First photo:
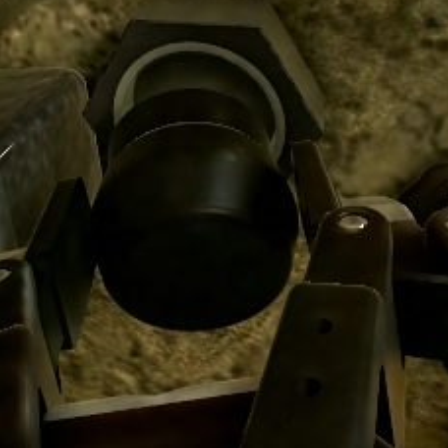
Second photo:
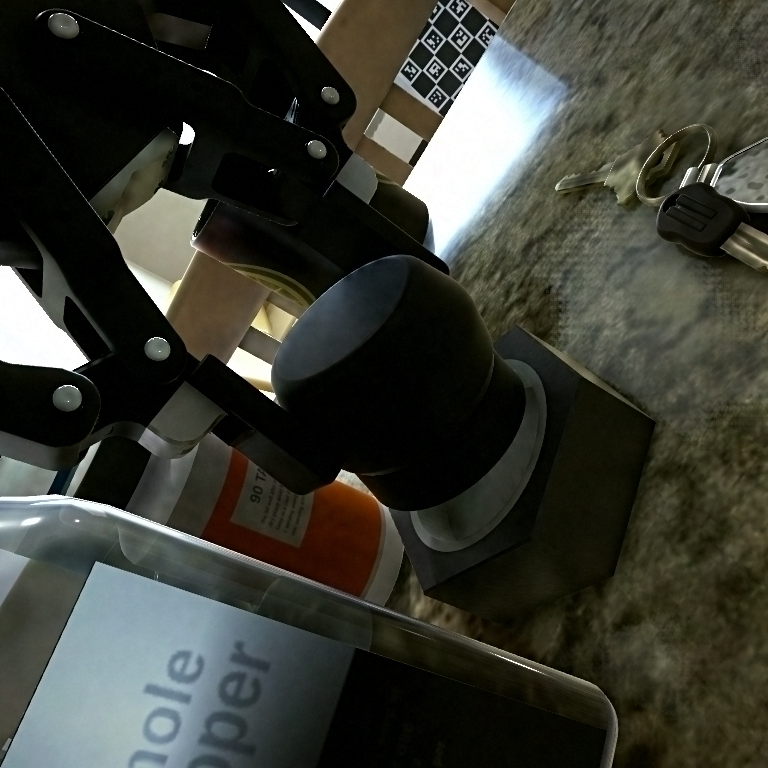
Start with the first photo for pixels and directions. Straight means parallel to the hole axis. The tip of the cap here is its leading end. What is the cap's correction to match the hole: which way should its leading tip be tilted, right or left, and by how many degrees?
Right, 18 degrees

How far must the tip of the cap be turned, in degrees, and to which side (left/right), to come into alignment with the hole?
18 degrees, right

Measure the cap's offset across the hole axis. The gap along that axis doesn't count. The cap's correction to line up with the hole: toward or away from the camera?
Toward

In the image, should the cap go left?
Yes

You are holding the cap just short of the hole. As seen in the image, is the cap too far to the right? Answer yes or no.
Yes

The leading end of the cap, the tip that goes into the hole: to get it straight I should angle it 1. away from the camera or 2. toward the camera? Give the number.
1
